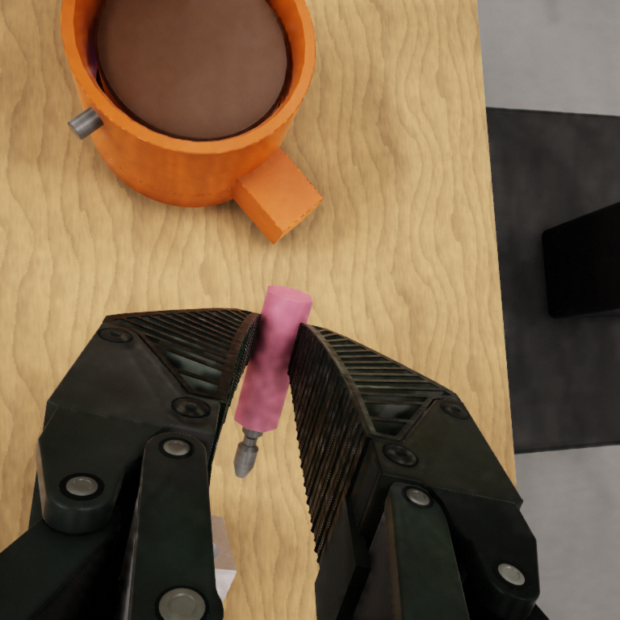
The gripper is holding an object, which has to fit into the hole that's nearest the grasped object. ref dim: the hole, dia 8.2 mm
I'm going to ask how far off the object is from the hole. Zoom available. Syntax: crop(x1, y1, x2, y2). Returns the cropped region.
crop(140, 360, 370, 590)
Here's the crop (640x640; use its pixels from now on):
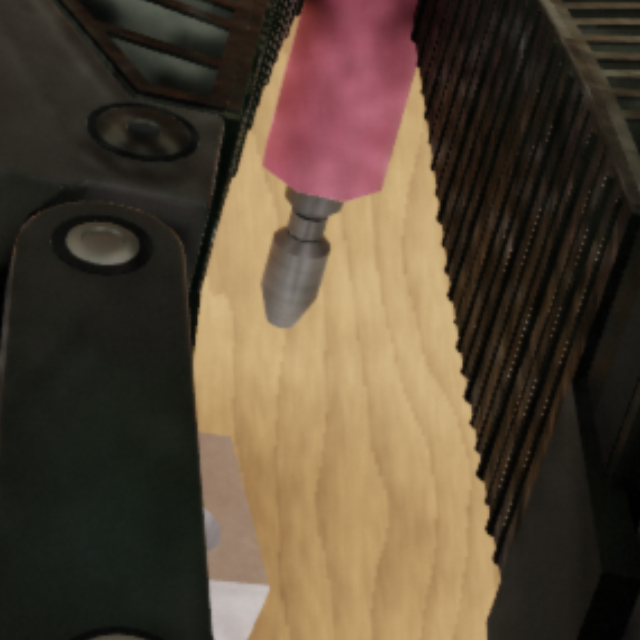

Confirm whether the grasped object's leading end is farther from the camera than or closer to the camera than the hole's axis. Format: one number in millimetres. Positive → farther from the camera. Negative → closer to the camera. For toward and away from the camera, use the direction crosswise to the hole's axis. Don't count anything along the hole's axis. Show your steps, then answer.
Leading end at [280, 321], hole at [185, 525]
Gap along the axis ≈ 28.5 mm
Pushed straight in, it lands at [185, 541]
Its miss has a component of 14.1 px closer to the camera
Scale that way ≈ 6.23 px/mm
Offset = 14.1 / 6.23 = 2.3 mm
So: -2.3

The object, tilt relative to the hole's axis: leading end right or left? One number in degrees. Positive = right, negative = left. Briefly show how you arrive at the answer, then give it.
Leading end at [280, 321]
30 mm back along its center line: [351, 61]
If it were straight, that would be at [389, 70]
The difference has a component of 38.2 px left
At about 10.17 px/mm, that's 38.2 / 10.17 = 3.8 mm
Its back end leans asin(3.8 / 30) = 7° that way, so its leading end points right
So: 7

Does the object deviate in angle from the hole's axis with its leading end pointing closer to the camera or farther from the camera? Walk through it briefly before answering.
If it were straight, the object would be seen about 59° from end-on
It's seen about 57° from end-on
Its back end leans 59 - 57 = 2° closer to the camera, so its leading end points farther from the camera
So: Farther
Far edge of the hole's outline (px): [195, 503]
